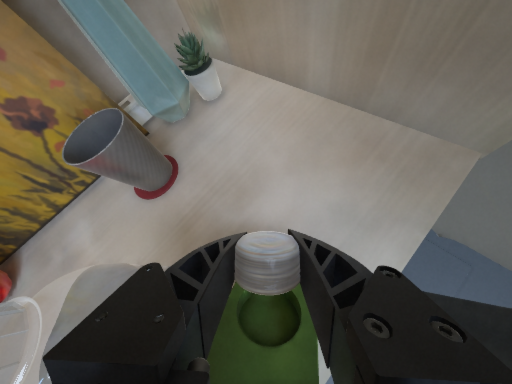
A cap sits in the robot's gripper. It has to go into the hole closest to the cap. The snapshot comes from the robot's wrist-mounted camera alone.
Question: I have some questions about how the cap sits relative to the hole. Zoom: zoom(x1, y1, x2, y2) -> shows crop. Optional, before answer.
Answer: zoom(180, 214, 350, 384)
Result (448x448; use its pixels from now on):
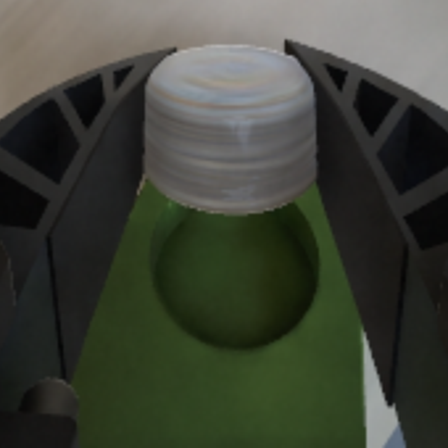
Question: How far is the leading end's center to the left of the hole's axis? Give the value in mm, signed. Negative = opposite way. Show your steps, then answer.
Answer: Leading end at (230, 155), hole at (233, 247)
Gap along the axis ≈ 33.3 mm
Pushed straight in, it lands at (231, 249)
Its miss has a component of 1.8 px left
Scale that way ≈ 3.8 px/mm
Offset = 1.8 / 3.8 = 0.5 mm
So: 0.5
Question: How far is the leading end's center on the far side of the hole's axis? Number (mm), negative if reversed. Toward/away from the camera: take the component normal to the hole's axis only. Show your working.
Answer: Leading end at (230, 155), hole at (233, 247)
Gap along the axis ≈ 33.3 mm
Pushed straight in, it lands at (231, 249)
Its miss has a component of 2.3 px to the near side
Scale that way ≈ 3.84 px/mm
Offset = 2.3 / 3.84 = 0.6 mm
So: -0.6
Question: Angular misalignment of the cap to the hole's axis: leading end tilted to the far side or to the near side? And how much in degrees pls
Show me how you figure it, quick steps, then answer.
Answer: If it were straight, the cap would be seen about 42° from end-on
It's seen about 59° from end-on
Its rear end leans 59 - 42 = 17° to the far side, so its leading end points to the near side
So: 17 deg to the near side
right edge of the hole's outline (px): (318, 249)
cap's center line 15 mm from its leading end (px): (229, 93)
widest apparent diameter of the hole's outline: 178 px
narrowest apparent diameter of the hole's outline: 168 px
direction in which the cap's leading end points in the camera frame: [0.02, 1.00, 0.09]
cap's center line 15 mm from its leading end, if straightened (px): (229, 105)
